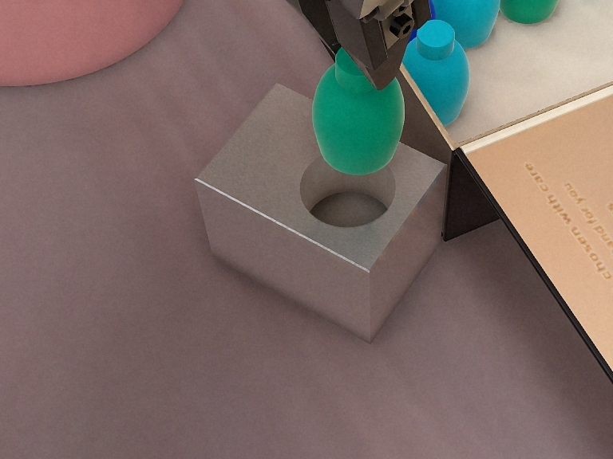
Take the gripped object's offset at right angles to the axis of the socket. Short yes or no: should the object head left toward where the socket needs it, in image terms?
Yes

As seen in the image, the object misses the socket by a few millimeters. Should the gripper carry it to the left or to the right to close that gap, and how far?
To the left, 3.6 mm

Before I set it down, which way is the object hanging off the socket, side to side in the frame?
Right

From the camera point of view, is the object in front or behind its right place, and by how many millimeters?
Behind, 2.1 mm
